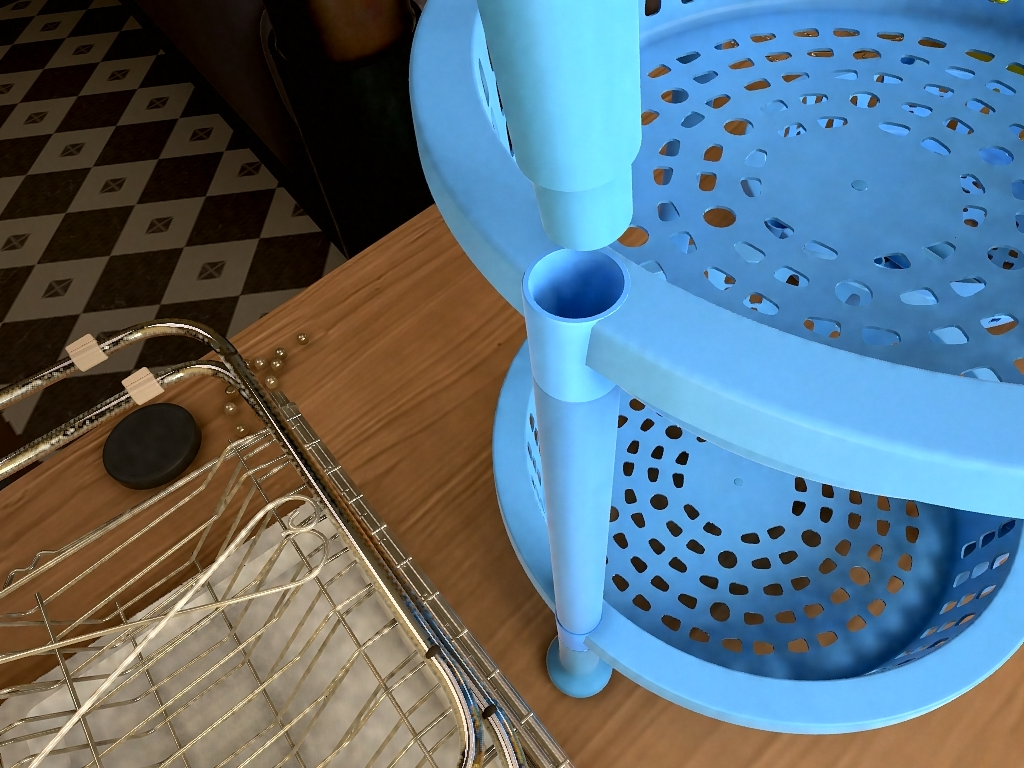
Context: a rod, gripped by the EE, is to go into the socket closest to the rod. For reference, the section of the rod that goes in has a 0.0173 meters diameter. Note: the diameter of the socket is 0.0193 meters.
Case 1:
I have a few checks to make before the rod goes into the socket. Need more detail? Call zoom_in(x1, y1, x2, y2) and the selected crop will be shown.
zoom_in(340, 0, 870, 530)
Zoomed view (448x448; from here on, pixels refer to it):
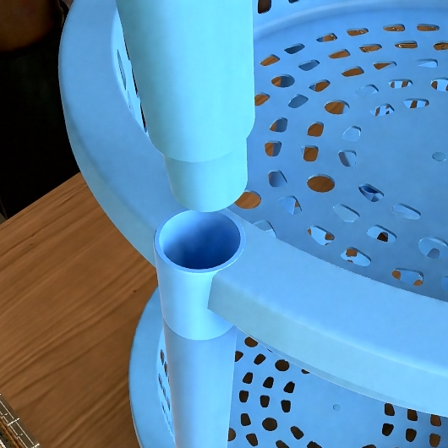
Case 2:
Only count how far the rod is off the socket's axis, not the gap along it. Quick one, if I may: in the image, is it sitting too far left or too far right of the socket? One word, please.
right
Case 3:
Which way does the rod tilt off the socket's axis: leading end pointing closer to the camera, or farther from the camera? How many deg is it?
farther, 8°
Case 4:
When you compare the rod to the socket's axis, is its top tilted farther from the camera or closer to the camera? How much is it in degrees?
closer, 8°
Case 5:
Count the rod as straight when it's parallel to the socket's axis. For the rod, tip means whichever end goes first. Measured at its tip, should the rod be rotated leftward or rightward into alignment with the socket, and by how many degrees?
Leftward, 6°
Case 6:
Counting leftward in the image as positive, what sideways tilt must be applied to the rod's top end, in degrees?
-6°
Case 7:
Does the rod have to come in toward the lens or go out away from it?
in
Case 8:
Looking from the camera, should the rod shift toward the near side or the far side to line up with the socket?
Near side
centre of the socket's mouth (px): [199, 238]
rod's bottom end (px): [208, 182]
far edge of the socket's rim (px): [199, 209]
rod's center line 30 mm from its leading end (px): [193, 72]
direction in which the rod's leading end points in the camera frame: [0.18, 0.45, 0.87]
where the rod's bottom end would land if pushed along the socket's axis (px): [208, 232]
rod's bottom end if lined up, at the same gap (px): [199, 188]
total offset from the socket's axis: 2.8 mm
